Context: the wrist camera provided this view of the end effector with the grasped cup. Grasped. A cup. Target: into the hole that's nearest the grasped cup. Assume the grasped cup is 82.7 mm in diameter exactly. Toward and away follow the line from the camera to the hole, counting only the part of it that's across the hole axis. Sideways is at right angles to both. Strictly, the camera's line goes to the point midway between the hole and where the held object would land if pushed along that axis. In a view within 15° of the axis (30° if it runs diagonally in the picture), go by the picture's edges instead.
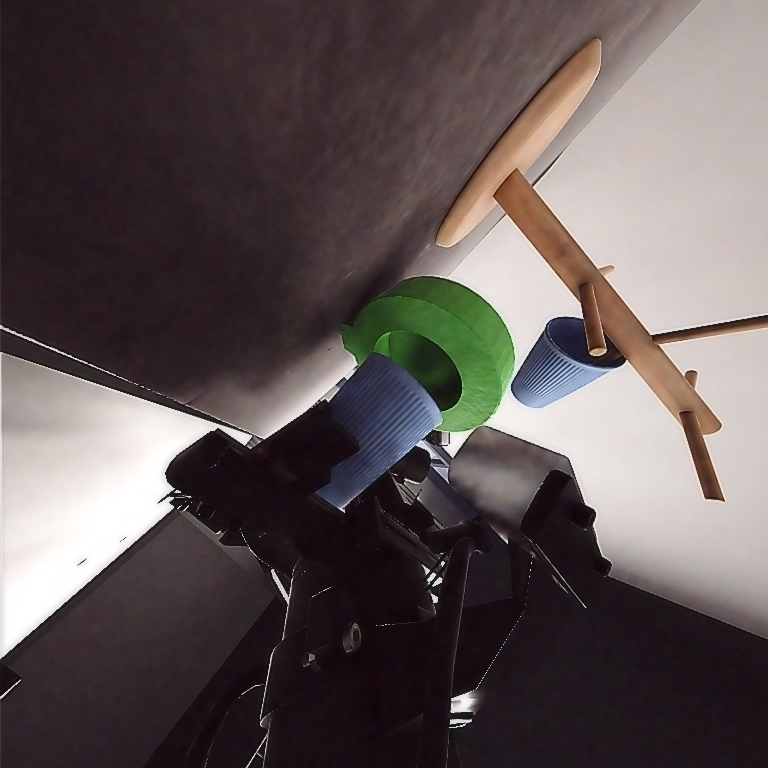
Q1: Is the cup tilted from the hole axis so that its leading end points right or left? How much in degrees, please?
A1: right, 4 degrees
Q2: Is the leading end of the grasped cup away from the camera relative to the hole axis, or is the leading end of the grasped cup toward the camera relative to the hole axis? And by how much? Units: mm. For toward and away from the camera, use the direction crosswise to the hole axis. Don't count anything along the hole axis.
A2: toward, 0.8 mm
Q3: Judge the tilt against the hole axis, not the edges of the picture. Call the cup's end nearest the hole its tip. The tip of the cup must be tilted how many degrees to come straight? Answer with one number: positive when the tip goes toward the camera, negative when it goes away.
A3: -20°
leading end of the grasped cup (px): (403, 388)
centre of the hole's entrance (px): (413, 375)
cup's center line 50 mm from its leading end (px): (361, 432)
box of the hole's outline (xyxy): [373, 330, 462, 411]
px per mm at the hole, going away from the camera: 0.7
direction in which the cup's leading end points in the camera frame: [0.70, -0.68, 0.21]
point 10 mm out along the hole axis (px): (407, 381)
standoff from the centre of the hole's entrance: 18.8 mm
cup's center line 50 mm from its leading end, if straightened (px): (367, 432)
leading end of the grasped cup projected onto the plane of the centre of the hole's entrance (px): (414, 375)
